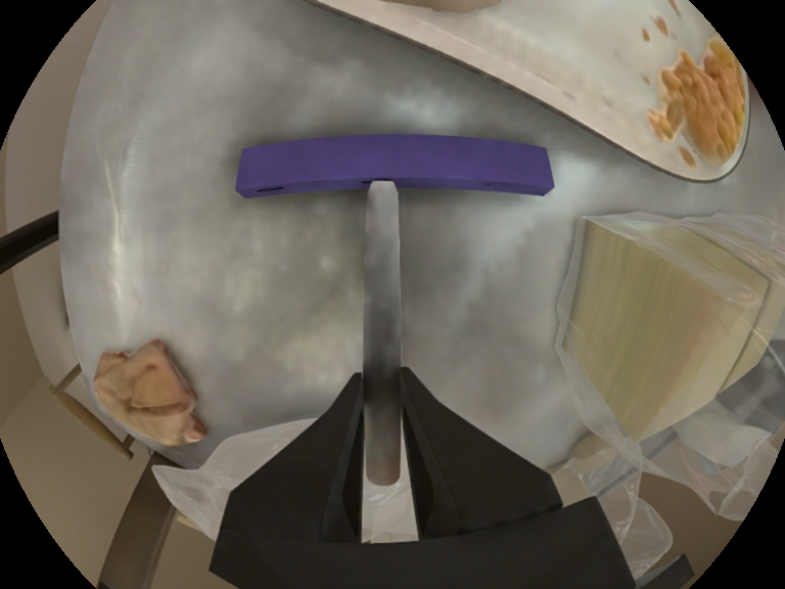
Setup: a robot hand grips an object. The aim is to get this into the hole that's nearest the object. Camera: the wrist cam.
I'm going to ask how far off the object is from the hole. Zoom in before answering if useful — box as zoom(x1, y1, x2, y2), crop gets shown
zoom(310, 140, 470, 300)
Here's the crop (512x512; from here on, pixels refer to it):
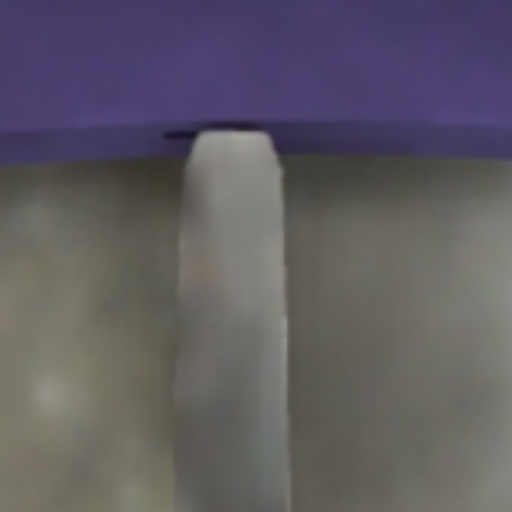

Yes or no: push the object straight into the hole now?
No. Swing the object's tail end 15° towards the camera, pivoting on its leading end. Shift the object 2.1 mm left and 3.3 mm away from the camera. Then guide it straight in.

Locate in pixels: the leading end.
(233, 132)

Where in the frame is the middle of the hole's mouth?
(215, 134)

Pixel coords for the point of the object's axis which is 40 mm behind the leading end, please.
(230, 484)

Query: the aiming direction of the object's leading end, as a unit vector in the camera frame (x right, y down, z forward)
[0.01, -0.98, -0.19]

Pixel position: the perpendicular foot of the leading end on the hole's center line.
(215, 144)

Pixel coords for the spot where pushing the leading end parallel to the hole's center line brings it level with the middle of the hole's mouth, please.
(233, 121)

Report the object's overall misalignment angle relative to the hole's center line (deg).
15°
